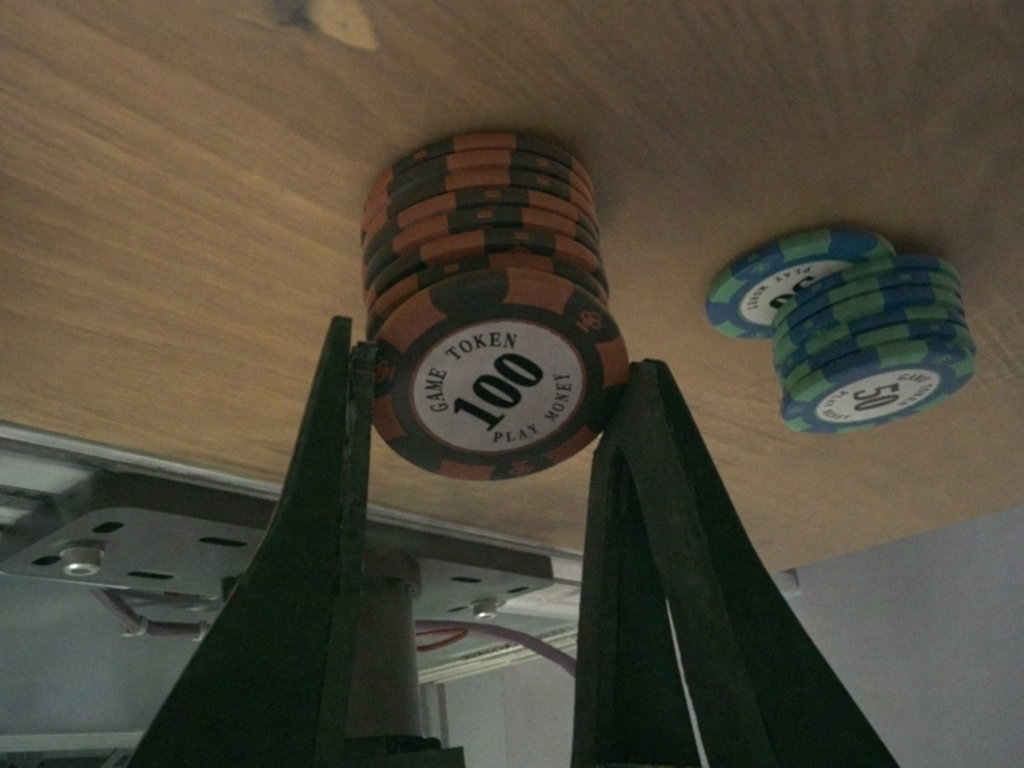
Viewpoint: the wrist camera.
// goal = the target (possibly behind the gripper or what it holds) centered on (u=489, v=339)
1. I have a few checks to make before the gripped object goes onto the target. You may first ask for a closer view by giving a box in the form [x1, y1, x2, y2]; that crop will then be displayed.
[330, 90, 860, 620]
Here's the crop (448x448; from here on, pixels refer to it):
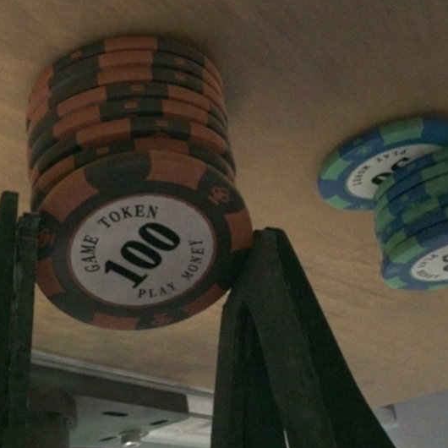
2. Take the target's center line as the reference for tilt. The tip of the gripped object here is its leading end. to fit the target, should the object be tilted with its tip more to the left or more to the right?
right
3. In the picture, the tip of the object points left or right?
left
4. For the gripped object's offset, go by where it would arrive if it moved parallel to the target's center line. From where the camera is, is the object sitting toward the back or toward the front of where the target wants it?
front
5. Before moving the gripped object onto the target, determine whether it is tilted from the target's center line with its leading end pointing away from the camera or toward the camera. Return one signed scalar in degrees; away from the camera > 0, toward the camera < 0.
+23
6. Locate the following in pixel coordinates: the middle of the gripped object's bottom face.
(140, 242)
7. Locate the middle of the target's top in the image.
(134, 210)
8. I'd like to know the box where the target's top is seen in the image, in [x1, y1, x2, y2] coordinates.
[30, 153, 236, 256]
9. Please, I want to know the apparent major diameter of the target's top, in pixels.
208 px
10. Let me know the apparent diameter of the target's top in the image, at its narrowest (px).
100 px
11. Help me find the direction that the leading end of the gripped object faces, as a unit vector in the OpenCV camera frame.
[-0.13, -0.65, 0.75]
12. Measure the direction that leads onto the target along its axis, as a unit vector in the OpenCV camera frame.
[-0.13, -0.89, 0.43]
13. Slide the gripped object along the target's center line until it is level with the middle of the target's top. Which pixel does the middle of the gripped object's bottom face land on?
(134, 194)
